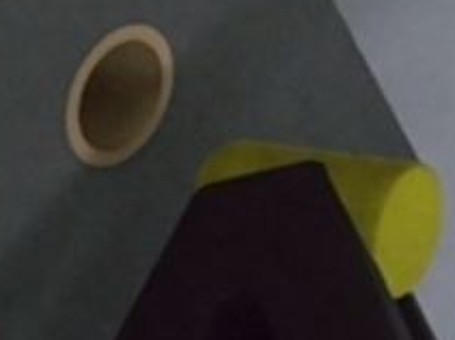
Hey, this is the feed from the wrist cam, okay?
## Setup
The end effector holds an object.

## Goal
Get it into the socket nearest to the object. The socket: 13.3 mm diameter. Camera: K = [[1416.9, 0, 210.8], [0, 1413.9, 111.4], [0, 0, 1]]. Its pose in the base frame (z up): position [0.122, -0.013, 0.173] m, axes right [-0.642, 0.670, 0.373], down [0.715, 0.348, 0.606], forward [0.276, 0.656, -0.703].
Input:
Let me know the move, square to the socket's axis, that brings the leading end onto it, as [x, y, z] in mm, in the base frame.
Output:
[-4.1, -0.4, -1.8]
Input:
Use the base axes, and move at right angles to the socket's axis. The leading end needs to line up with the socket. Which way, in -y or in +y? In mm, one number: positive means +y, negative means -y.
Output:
-0.4
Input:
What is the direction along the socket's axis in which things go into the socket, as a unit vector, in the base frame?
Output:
[0.40, -0.22, -0.89]
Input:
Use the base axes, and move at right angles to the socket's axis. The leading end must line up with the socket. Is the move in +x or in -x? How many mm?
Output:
-x, 4.1 mm
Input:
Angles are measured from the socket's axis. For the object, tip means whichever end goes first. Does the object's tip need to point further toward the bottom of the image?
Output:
No
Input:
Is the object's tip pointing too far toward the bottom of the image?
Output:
Yes
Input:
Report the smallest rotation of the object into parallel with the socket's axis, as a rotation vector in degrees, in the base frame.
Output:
[0, 10, -2]
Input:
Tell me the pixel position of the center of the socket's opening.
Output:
[121, 96]
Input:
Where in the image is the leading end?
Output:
[206, 181]
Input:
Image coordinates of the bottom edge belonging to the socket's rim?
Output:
[95, 150]
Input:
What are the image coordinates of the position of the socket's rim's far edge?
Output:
[154, 112]
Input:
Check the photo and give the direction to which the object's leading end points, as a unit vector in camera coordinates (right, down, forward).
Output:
[-0.79, -0.16, 0.58]
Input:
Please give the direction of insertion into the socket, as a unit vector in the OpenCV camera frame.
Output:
[-0.74, -0.33, 0.59]
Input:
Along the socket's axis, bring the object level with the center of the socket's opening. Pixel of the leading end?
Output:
[105, 133]
